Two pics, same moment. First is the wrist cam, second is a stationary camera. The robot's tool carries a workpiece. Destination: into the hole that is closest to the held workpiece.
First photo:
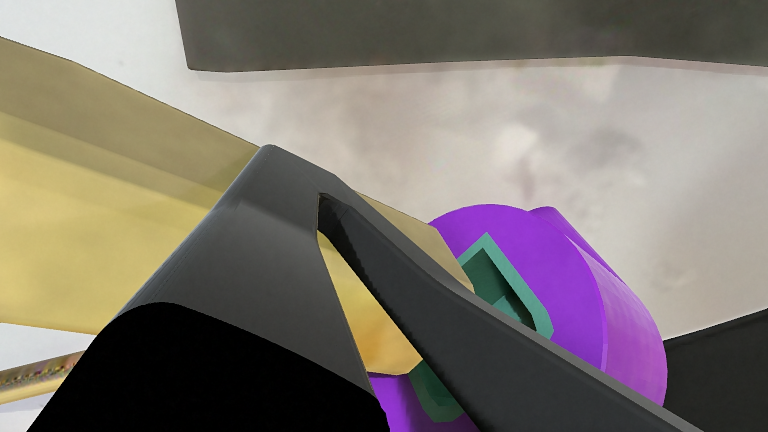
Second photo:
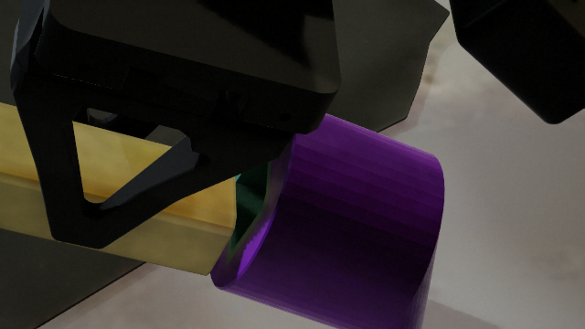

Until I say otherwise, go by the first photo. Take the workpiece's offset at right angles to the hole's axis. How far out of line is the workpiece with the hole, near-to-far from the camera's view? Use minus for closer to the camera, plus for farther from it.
+9 mm
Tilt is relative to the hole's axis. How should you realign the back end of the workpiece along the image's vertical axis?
Tilt it up
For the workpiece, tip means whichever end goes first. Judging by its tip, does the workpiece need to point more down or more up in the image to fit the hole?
down
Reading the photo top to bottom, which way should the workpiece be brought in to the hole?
Toward the bottom
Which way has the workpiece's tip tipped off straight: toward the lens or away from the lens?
Toward the lens, by 5°.
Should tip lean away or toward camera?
away
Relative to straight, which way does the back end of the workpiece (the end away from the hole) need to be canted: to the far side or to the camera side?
Camera side
